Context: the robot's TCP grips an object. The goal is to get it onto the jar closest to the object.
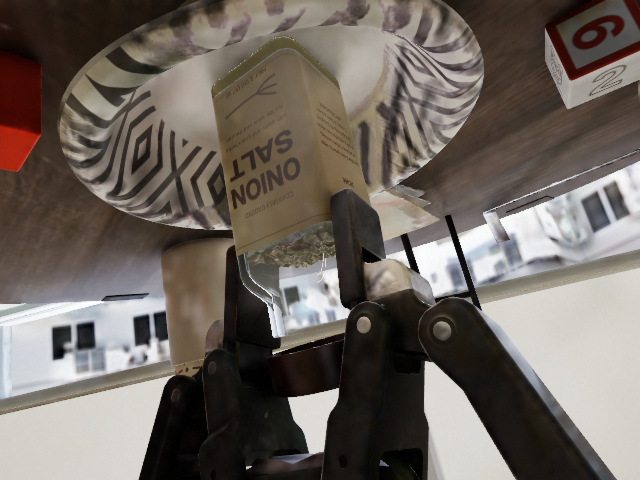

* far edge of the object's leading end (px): [329, 336]
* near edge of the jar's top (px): [327, 322]
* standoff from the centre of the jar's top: 4.7 mm
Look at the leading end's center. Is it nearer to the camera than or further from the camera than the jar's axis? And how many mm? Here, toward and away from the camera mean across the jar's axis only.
Unclear from this view: probably between 7.0 mm nearer and 20.0 mm further. A closer look or another angle would help.
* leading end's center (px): [330, 339]
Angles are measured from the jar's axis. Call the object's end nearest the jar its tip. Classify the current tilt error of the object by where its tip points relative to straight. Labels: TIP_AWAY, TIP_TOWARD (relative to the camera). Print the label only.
TIP_TOWARD
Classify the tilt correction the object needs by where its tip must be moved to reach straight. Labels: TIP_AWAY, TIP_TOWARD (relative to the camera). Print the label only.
TIP_AWAY
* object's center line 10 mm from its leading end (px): [337, 369]
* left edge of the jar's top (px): [273, 337]
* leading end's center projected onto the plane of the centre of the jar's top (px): [327, 325]
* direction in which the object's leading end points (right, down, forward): [-0.26, -0.94, 0.20]
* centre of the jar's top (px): [327, 325]
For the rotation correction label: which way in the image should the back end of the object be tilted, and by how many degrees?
Left, 3°
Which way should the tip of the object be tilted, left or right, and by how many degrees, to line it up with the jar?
Right, 3 degrees
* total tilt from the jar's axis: 5°
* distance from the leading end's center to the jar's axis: 1.6 mm
